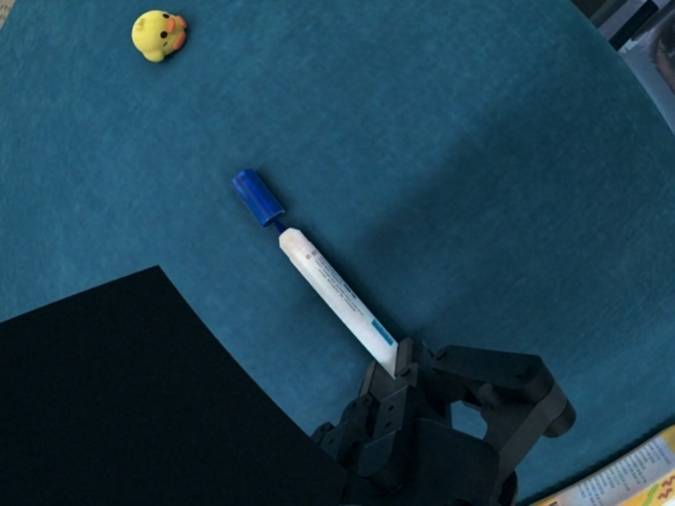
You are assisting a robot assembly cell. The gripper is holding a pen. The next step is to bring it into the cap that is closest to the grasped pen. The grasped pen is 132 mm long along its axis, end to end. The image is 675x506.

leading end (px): (275, 221)
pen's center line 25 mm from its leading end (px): (305, 257)
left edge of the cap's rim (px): (263, 227)
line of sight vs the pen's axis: 78°
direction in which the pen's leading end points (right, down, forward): [-0.65, -0.76, 0.02]
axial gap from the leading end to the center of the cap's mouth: 1.8 mm
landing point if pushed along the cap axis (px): (273, 218)

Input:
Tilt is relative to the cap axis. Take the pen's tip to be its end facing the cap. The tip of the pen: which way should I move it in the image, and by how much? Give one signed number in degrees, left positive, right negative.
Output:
-3°

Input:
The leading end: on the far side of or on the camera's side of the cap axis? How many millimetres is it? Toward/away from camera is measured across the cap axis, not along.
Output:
Can't tell exactly from this view: somewhere between 5.0 mm to the camera's side and 7.0 mm to the far side. I'd look again from closer, or from another side.
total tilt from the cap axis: 3°
